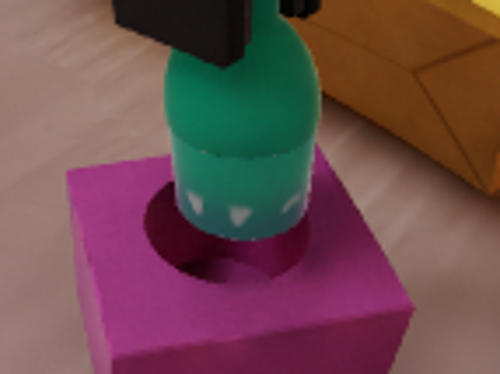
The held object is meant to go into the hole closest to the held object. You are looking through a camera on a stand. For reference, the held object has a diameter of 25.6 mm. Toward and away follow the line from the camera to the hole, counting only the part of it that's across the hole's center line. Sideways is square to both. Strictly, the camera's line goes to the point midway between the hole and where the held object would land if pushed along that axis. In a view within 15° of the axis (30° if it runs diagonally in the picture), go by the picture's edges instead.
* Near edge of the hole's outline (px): [220, 284]
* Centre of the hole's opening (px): [227, 222]
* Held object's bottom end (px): [242, 199]
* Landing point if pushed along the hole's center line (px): [238, 232]
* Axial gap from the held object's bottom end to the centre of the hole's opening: 7.8 mm
